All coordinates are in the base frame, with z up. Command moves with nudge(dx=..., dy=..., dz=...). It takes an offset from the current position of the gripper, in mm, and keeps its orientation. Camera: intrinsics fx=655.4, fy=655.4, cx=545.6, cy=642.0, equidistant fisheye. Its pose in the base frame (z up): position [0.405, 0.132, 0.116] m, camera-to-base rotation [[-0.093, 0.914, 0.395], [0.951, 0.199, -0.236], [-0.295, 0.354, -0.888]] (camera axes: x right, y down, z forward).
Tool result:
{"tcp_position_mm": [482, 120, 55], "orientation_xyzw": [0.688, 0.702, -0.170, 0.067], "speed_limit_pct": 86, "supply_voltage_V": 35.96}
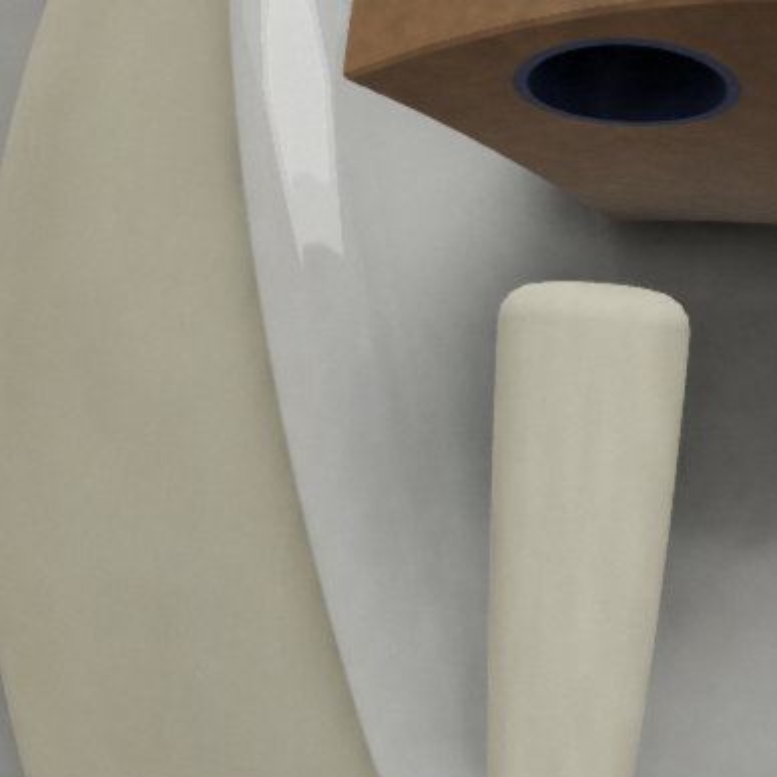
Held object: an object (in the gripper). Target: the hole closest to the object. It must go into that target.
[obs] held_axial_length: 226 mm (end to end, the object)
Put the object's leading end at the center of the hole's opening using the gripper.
nudge(dx=-19, dy=0, dz=-3)
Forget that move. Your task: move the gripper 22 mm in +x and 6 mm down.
nudge(dx=22, dy=0, dz=-6)
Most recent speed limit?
86%
